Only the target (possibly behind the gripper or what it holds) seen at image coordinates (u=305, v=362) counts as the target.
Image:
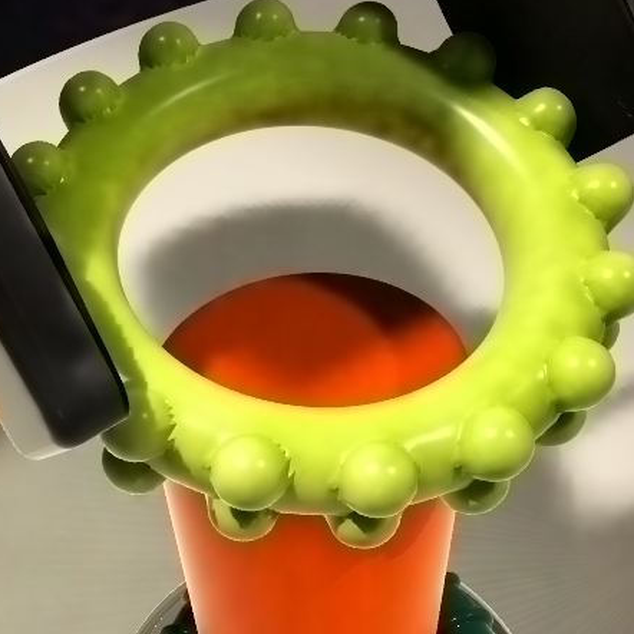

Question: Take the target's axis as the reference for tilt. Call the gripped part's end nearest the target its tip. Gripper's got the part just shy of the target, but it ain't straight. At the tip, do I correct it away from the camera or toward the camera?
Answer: Toward
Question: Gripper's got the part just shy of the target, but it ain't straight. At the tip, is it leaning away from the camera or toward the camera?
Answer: Away
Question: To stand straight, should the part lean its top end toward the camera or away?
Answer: away
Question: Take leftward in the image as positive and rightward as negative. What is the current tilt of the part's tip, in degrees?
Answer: 8°
